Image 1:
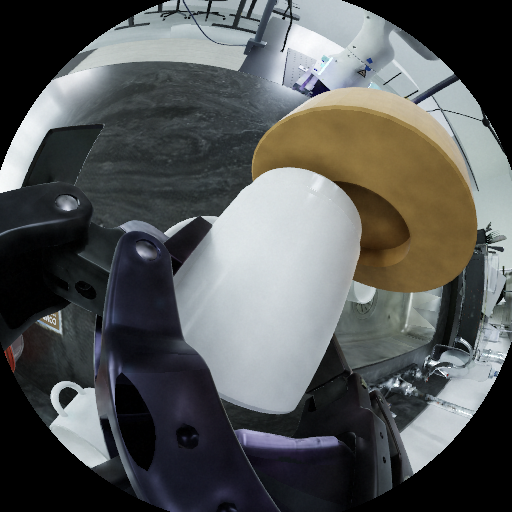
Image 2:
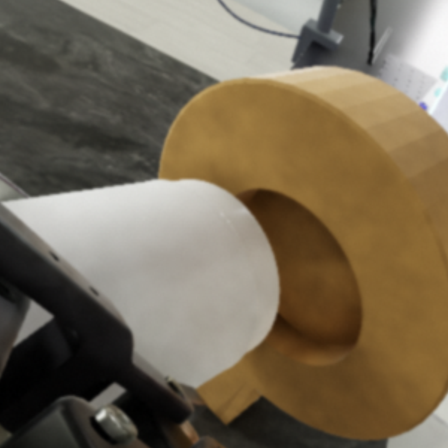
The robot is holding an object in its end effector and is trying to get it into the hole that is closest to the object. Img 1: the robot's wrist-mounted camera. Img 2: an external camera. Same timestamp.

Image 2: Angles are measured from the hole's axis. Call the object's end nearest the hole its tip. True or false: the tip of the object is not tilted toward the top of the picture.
True
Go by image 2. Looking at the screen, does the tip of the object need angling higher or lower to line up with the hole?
Higher
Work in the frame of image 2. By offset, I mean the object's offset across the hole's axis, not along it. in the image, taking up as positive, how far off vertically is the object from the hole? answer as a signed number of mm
+17.2 mm
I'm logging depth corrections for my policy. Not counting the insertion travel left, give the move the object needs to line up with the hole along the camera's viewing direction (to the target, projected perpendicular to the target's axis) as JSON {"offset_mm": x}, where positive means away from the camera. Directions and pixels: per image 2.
{"offset_mm": -22.1}
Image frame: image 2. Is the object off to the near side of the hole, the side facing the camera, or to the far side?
far
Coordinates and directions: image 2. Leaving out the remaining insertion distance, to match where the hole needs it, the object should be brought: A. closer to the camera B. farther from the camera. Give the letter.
A
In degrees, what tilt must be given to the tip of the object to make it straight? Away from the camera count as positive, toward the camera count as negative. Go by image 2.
-11°
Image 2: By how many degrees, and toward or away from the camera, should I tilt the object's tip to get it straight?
11 degrees, toward the camera.
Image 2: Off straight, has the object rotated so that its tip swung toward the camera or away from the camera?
Away from the camera
